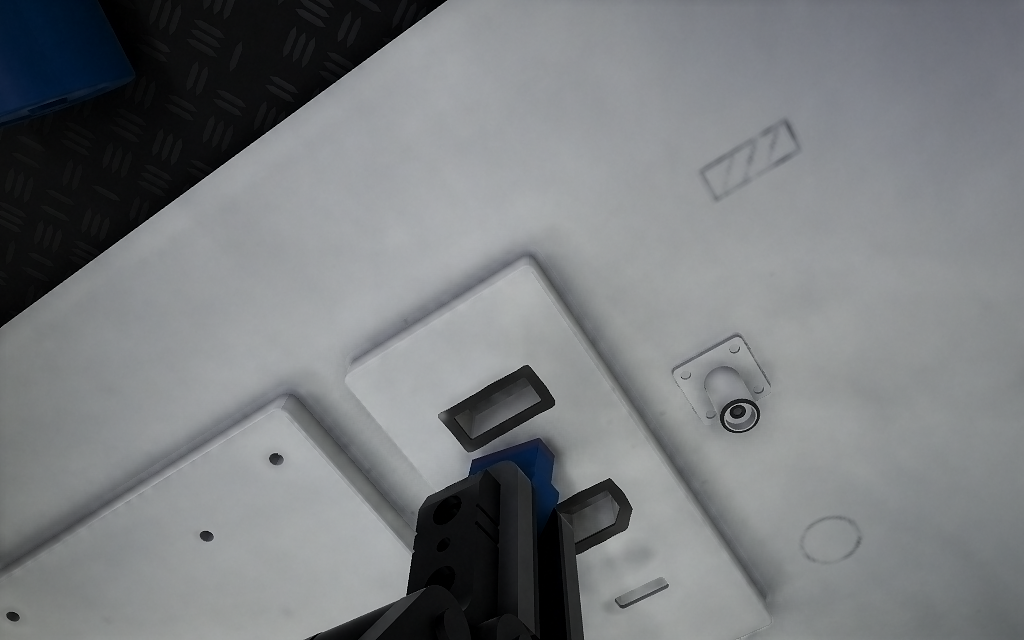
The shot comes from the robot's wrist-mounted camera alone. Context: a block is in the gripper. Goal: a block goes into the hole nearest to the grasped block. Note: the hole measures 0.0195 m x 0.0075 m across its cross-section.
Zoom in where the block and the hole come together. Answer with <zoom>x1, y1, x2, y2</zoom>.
<zoom>400, 340, 610, 550</zoom>
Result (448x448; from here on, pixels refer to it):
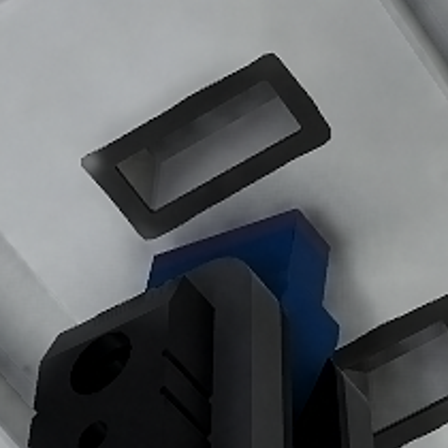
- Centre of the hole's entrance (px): (208,148)
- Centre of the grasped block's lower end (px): (240,251)
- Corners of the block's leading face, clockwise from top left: (152,255), (297,207), (330,247), (187,292)
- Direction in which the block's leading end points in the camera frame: [0.14, -0.63, 0.76]
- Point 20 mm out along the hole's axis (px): (201,257)
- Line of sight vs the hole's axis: 30.5°
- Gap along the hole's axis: 4.2 mm
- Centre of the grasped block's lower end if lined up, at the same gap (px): (206,169)
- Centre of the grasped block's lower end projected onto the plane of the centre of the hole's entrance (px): (241,229)

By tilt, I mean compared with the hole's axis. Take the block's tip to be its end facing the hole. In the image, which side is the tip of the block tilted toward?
Right

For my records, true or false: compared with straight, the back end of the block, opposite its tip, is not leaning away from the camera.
False

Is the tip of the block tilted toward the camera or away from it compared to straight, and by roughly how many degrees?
Toward the camera, 16.2°

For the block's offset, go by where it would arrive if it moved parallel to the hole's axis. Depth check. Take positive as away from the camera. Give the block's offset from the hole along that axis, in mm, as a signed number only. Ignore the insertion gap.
+9.8
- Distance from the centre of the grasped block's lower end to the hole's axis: 10.6 mm
